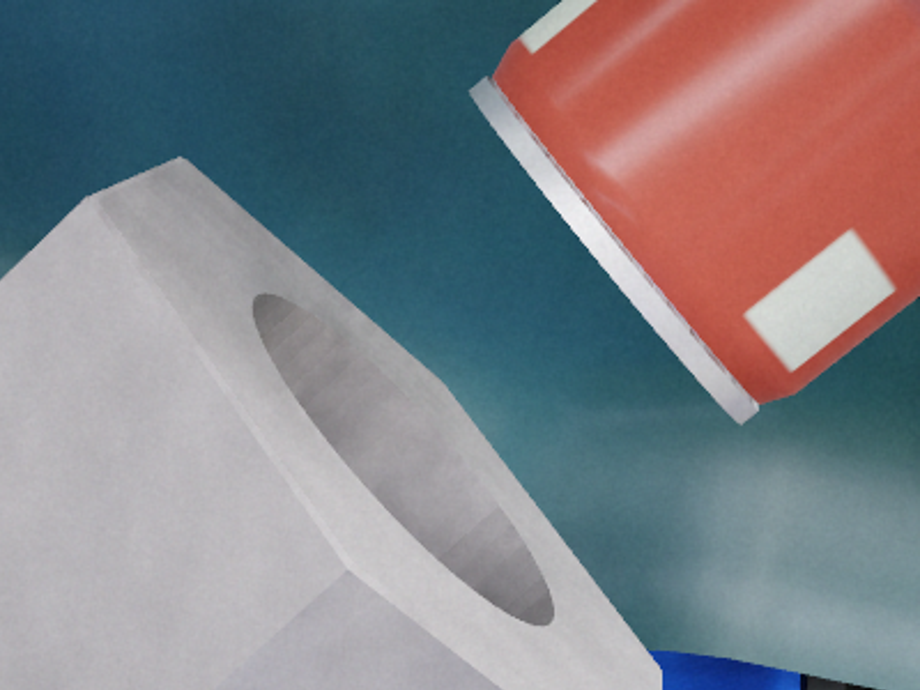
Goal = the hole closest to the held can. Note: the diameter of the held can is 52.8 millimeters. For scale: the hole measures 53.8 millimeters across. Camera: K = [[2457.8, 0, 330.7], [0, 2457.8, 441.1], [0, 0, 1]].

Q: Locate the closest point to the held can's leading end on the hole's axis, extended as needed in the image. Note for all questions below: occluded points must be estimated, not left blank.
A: (617,266)
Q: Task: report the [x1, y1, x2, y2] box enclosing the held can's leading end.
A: [468, 90, 741, 424]
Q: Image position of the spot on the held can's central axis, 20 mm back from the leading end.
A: (740,147)
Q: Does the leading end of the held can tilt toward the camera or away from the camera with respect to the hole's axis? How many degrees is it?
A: Toward, 4°
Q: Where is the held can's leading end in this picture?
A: (605,256)
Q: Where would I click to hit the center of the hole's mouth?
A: (405,456)
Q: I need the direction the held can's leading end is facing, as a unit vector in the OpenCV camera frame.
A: [-0.76, 0.62, 0.17]
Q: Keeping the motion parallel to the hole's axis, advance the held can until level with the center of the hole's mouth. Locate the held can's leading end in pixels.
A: (391,449)
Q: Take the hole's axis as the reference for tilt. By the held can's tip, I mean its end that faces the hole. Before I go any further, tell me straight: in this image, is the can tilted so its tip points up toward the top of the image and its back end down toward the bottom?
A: Yes
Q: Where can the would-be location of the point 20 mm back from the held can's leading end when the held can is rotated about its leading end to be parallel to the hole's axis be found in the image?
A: (734,140)
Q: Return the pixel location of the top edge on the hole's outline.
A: (258,293)
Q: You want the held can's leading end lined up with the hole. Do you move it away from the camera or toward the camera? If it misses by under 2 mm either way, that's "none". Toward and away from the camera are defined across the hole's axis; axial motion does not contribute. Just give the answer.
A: Away
